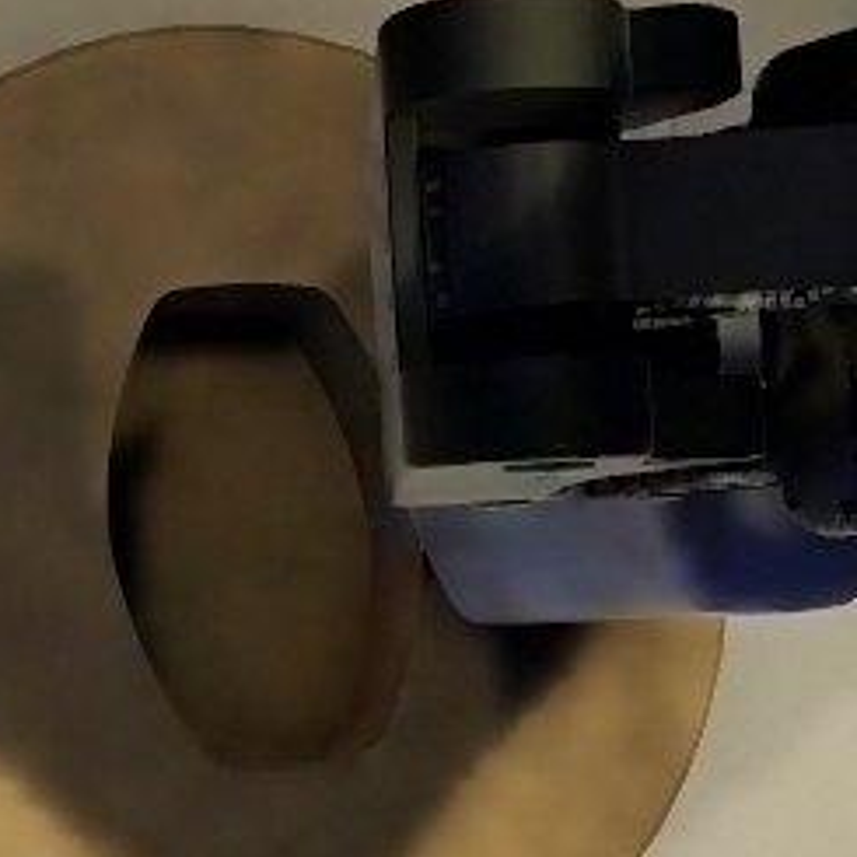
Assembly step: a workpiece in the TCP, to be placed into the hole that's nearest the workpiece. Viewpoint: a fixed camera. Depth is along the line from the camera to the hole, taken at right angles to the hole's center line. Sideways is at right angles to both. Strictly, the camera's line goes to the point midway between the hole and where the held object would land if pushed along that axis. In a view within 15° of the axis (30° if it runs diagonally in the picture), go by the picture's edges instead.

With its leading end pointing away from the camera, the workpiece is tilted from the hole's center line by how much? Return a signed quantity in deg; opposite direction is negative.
-1
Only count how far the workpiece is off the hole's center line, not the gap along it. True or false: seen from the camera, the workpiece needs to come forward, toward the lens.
True
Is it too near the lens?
No
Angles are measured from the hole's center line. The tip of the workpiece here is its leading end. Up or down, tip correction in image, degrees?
Down 7°
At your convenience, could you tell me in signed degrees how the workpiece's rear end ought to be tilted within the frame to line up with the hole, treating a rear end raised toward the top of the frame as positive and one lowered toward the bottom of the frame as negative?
+7°
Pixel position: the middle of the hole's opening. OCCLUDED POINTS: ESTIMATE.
(267, 520)
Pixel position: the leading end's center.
(512, 401)
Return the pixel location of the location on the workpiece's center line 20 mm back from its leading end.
(623, 380)
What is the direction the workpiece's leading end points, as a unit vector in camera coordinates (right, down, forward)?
[-0.33, 0.08, 0.94]
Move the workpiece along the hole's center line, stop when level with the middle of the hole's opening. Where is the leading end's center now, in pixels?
(490, 411)
